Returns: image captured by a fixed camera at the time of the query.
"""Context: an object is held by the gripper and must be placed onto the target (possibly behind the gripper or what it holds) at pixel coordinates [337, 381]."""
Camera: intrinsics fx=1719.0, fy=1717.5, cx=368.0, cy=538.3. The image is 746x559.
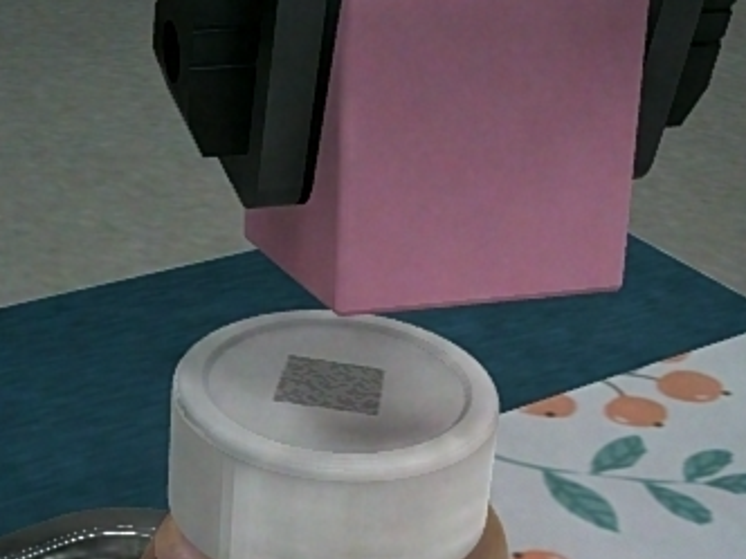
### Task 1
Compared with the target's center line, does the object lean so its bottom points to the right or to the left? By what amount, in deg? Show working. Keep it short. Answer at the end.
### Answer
Bottom at x=428, y=264
20 mm back along its center line: x=436, y=90
If it were straight, that would be at x=447, y=99
The difference has a component of 11.0 px to the left
At about 9.0 px/mm, that's 11.0 / 9.0 = 1.2 mm
Its rear end leans asin(1.2 / 20) = 3° that way, so its bottom points to the right
Answer: Right, 3°
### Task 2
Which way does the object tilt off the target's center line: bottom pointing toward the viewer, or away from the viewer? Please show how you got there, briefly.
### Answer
If it were straight, the object would be seen about 65° from end-on
It's seen about 74° from end-on
Its rear end leans 74 - 65 = 9° away from the viewer, so its bottom points toward the viewer
Answer: Toward
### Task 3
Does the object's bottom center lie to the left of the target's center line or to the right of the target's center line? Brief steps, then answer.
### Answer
Bottom at x=428, y=264, target at x=337, y=381
Gap along the axis ≈ 18.2 mm
Pushed straight on, it lands at x=413, y=399
Its miss has a component of 77.6 px to the right
Scale that way ≈ 8.1 px/mm
Offset = 77.6 / 8.1 = 9.6 mm
Answer: Right
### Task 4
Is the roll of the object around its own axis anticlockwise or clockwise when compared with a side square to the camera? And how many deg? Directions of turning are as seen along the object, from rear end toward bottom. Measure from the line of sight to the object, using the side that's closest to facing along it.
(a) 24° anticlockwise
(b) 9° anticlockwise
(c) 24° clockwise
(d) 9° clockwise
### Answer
a
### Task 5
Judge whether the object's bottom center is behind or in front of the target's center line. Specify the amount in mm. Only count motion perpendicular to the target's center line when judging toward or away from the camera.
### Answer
In front, 2.6 mm
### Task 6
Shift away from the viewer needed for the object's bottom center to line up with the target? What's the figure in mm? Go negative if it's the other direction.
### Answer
2.6
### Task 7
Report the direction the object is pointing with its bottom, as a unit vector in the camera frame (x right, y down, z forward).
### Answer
[-0.03, 0.91, 0.42]
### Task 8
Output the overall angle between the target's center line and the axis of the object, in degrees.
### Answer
10°
